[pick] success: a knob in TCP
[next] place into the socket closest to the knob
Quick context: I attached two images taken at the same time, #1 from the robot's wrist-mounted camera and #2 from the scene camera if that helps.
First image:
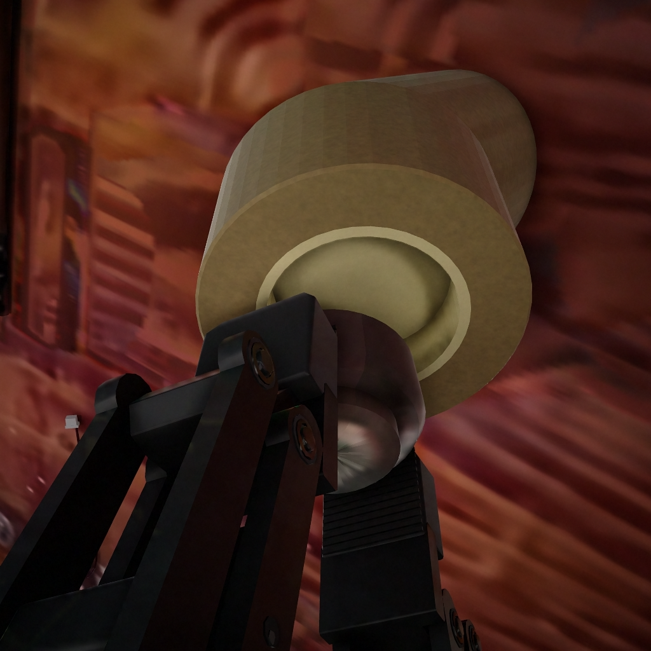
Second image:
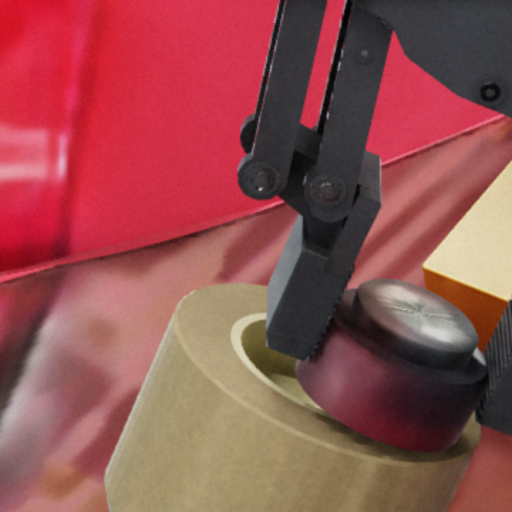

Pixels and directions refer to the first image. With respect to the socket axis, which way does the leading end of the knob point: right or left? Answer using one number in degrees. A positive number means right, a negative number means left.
0
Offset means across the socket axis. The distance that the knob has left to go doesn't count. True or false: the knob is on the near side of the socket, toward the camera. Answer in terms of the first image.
False
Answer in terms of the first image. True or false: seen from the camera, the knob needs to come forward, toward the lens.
True
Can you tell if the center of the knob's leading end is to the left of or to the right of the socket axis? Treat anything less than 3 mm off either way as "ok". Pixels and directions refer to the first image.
Left
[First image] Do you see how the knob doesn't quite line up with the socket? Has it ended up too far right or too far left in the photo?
It's ended up too far left.
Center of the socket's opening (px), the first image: [362, 318]
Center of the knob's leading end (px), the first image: [329, 374]
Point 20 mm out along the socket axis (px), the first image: [367, 408]
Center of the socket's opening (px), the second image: [329, 370]
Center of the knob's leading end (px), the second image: [376, 401]
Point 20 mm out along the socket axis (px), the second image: [376, 266]
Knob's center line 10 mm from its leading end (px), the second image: [401, 349]
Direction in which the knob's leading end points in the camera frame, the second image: [-0.41, 0.84, 0.36]
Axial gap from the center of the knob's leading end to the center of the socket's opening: 1.9 mm
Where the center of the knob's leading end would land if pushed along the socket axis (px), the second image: [372, 411]
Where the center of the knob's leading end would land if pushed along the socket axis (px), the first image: [329, 366]
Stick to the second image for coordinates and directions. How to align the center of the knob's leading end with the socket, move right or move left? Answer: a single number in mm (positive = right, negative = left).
-9.0
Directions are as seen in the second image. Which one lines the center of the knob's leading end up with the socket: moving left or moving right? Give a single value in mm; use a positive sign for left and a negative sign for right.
9.0
